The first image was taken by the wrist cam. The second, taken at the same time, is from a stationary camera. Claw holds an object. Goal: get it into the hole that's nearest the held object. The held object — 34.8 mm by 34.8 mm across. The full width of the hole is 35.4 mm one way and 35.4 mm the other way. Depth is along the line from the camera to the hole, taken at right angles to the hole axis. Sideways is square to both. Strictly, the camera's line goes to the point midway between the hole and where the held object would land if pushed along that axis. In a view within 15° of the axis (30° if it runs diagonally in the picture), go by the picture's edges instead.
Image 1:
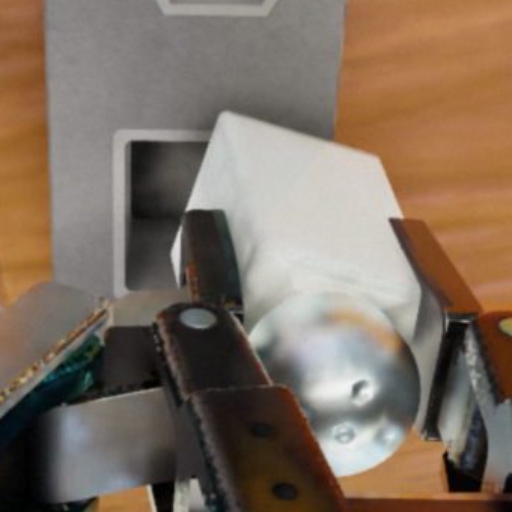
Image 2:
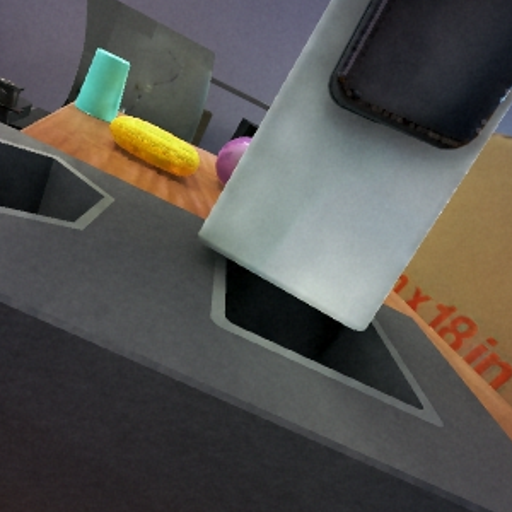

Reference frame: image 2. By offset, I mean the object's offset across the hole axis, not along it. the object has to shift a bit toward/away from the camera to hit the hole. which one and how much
toward, 11 mm

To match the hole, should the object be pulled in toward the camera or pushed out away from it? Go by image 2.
Pulled in

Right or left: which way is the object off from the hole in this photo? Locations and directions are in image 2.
It's off to the left.

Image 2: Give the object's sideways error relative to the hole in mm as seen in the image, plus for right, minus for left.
-9 mm
